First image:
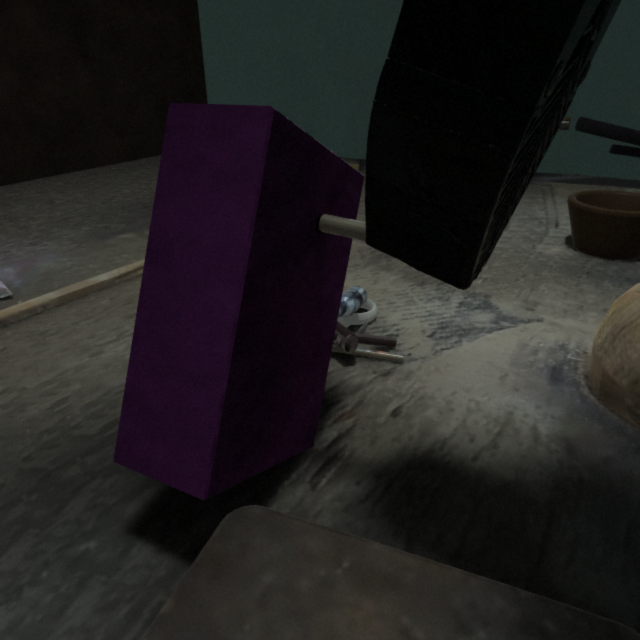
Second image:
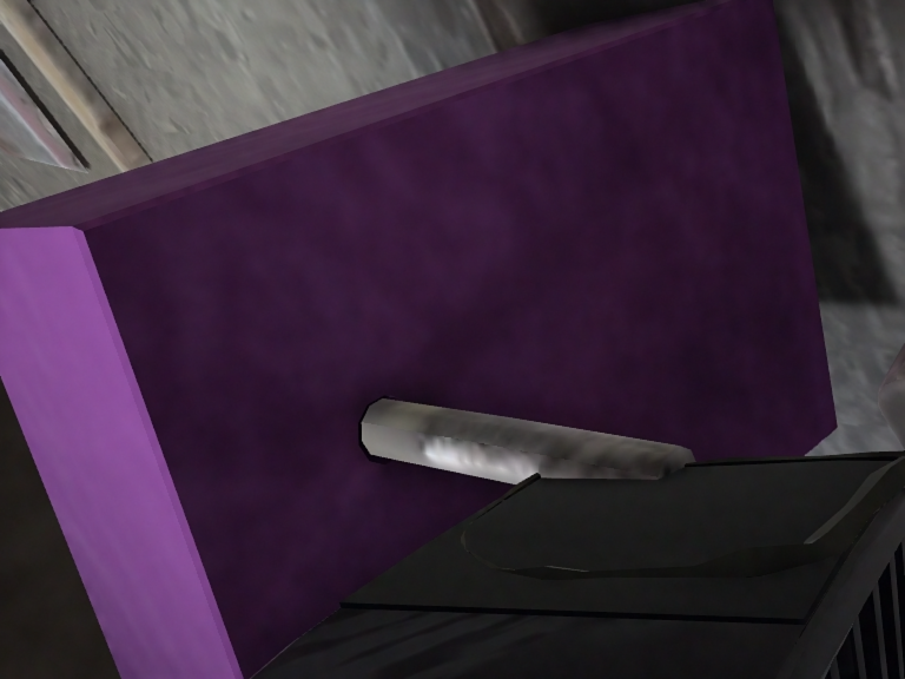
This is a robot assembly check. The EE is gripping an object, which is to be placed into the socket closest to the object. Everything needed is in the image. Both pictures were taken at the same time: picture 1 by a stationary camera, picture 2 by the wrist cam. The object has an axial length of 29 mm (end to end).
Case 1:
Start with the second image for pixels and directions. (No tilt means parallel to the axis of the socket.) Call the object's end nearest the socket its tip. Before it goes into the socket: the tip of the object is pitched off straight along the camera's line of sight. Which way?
Toward the lens

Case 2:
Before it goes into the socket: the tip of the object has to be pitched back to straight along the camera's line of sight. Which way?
Away from the lens

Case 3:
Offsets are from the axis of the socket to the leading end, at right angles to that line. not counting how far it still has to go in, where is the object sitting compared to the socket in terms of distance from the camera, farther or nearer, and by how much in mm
nearer, 0.7 mm
